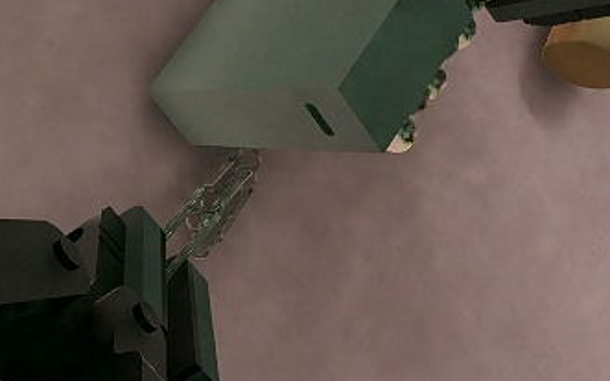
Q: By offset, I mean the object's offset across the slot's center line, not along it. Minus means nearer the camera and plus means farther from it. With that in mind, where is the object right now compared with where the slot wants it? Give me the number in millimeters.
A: -4 mm
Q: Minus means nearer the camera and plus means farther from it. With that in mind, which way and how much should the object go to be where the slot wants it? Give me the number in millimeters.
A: +4 mm
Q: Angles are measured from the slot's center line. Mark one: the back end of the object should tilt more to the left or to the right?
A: right
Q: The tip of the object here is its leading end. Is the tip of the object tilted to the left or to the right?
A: The tip is tilted to the right.
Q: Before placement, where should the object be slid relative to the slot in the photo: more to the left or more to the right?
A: It should be slid more to the right.
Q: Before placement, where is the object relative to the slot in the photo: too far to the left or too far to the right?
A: It's too far to the left.
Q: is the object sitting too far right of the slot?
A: no
